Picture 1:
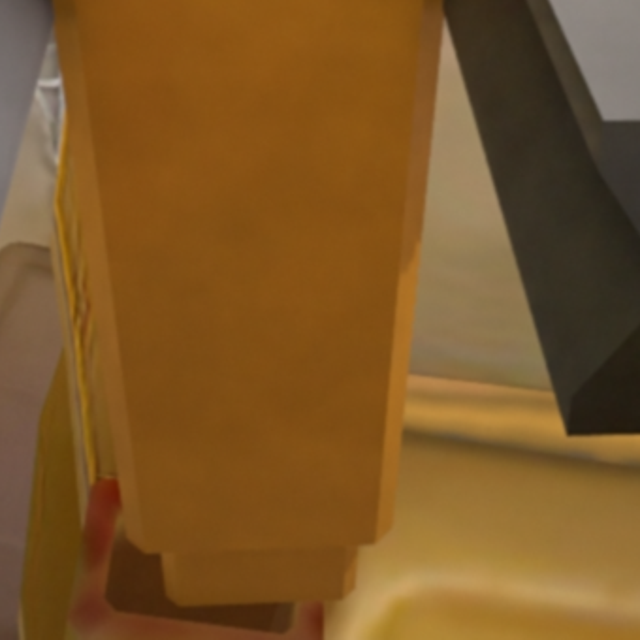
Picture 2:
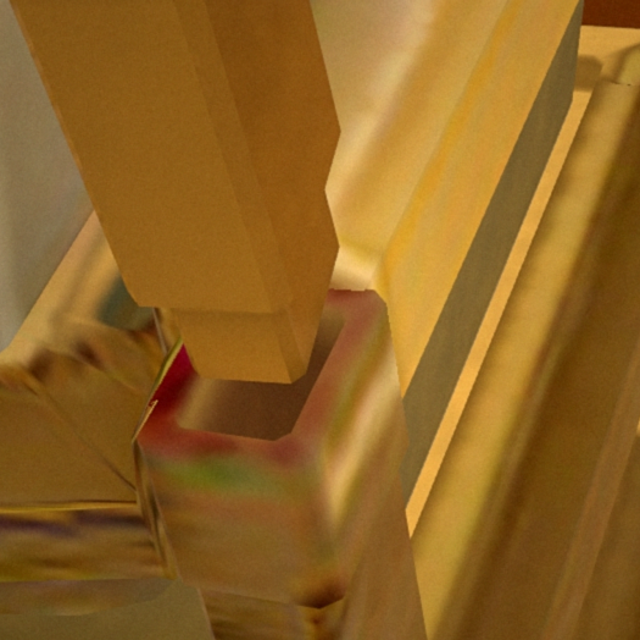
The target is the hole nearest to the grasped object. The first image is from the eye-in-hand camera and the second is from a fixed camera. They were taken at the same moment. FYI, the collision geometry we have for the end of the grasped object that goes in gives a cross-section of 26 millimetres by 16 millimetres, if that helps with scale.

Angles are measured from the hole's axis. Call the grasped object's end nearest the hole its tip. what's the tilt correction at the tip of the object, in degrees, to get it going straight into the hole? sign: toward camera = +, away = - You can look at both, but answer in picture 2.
+9°
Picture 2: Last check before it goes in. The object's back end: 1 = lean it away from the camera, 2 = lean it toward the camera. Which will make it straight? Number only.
1
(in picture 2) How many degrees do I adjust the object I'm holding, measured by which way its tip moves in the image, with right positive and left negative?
-4°
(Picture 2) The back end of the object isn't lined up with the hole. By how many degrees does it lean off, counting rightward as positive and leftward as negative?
-4°
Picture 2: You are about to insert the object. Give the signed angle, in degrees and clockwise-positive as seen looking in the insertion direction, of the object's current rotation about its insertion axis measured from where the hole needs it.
-6°
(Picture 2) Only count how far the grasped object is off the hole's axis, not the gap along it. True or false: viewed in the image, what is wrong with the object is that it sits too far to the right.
True
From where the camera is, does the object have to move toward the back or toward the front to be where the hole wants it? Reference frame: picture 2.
front
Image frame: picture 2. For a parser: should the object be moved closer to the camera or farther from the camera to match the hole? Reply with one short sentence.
It should be moved closer to the camera.
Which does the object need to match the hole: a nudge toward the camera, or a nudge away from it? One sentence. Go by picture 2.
It needs a nudge toward the camera.
